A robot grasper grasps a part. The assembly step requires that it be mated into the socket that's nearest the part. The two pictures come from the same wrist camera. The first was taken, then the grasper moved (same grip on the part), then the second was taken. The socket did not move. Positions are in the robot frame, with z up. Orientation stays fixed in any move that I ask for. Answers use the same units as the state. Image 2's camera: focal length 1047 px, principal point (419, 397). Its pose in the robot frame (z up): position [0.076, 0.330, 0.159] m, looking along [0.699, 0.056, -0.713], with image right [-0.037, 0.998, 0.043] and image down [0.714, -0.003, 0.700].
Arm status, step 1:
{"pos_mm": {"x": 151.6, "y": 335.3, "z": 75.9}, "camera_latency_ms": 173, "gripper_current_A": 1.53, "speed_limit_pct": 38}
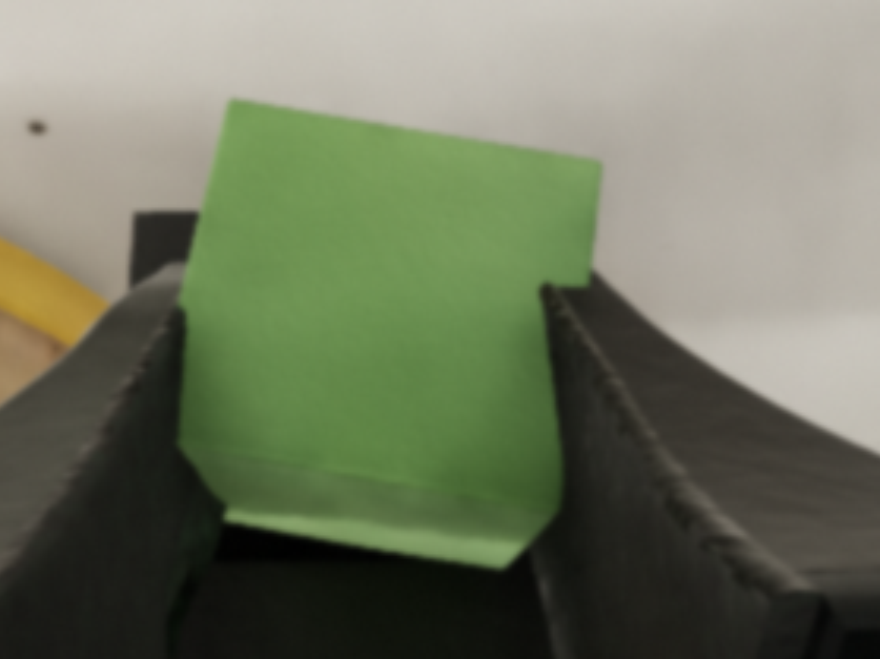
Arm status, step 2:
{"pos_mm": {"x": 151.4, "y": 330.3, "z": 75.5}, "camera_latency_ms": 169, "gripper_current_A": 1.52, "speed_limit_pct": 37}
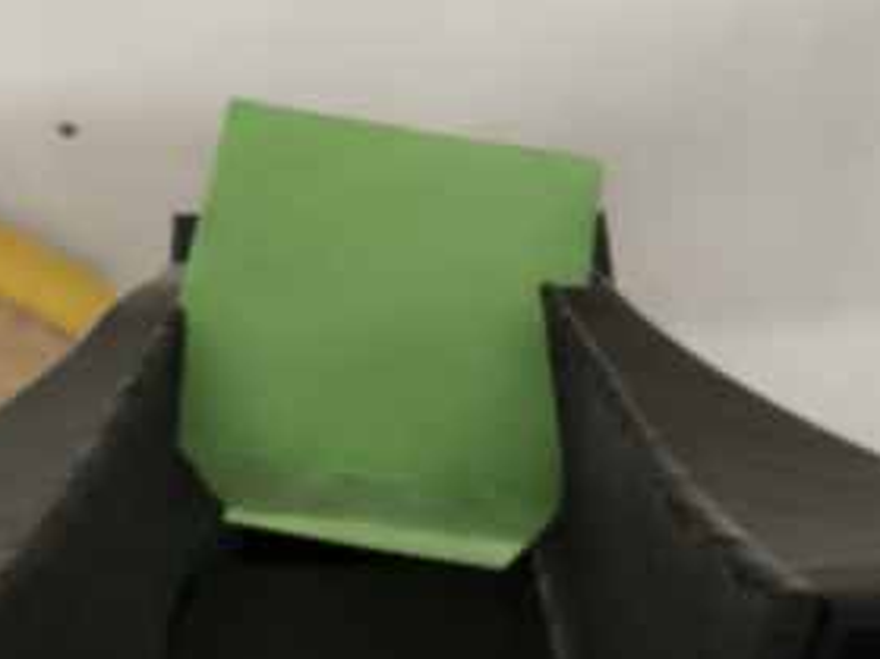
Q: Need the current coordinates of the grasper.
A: {"x": 151.4, "y": 330.3, "z": 75.5}
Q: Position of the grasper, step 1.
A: {"x": 151.6, "y": 335.3, "z": 75.9}
